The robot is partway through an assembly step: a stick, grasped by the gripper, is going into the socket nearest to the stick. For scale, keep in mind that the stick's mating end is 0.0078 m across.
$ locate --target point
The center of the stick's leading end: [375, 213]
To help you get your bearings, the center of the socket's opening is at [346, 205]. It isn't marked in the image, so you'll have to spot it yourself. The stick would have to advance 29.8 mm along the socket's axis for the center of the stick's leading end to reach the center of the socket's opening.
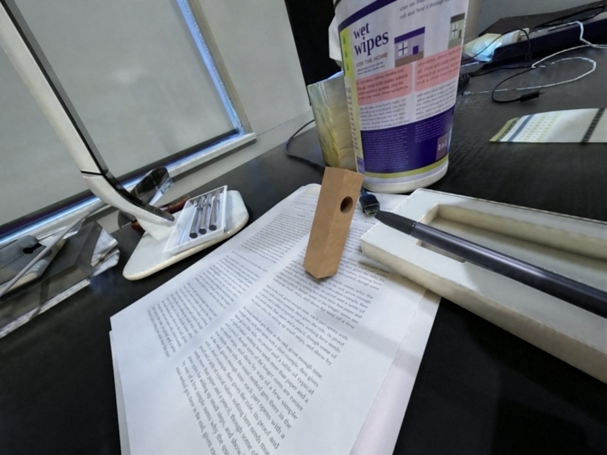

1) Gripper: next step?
Swing the stick's tail end 4.1 degrees toward the top of the picture and 13.3 degrees to the near side, pivoting on its leading end. Shift the stick 0.010 m to the far side. Then push it straight in.
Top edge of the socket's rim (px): [349, 196]
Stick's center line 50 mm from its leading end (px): [481, 255]
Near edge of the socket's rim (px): [340, 203]
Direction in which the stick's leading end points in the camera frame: [-0.72, -0.41, 0.56]
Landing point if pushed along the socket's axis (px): [338, 201]
